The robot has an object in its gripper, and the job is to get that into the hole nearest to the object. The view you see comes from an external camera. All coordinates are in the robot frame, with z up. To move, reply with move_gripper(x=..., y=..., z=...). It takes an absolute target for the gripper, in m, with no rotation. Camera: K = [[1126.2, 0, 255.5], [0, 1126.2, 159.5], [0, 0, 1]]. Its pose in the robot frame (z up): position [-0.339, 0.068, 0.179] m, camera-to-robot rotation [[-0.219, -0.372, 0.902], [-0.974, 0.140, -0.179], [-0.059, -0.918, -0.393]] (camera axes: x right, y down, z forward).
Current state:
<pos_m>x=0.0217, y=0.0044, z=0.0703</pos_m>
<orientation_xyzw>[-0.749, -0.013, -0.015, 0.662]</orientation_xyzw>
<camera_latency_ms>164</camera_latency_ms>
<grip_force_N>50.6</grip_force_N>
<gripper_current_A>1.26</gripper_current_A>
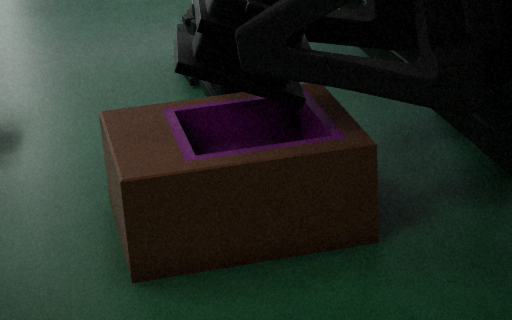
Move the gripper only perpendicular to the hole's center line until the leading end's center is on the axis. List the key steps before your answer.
Now at x=0.0217, y=0.0044, z=0.0703
Move by x=-0.0027, y=-0.0035, z=0.0000
x: 0.0217 - 0.0027 = 0.0190
y: 0.0044 - 0.0035 = 0.0009
z: 0.0703 + 0.0000 = 0.0703
=> move_gripper(x=0.0190, y=0.0009, z=0.0703)
